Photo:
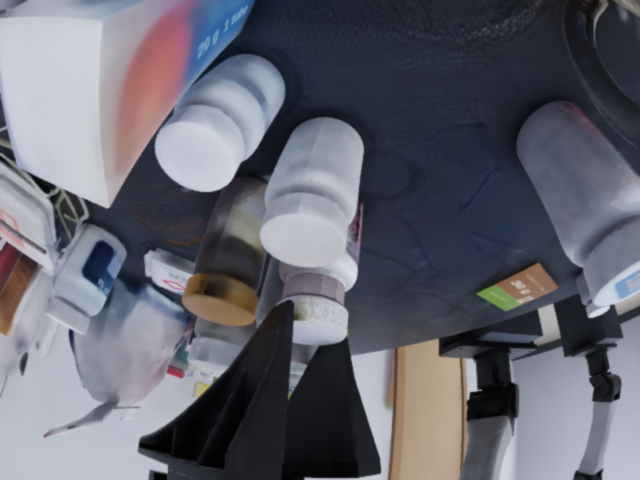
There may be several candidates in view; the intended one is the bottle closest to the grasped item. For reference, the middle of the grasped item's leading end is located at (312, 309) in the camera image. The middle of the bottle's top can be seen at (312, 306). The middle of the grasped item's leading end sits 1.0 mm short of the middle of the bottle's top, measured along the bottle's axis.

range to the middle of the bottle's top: 14.5 cm
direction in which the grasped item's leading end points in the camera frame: [0.10, -0.79, 0.60]
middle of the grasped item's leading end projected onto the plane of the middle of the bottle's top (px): (312, 308)

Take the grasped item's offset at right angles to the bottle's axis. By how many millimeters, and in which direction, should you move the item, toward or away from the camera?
2 mm toward the camera

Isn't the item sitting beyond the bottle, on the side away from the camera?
Yes

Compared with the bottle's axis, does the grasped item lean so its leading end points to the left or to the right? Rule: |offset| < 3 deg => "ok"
ok
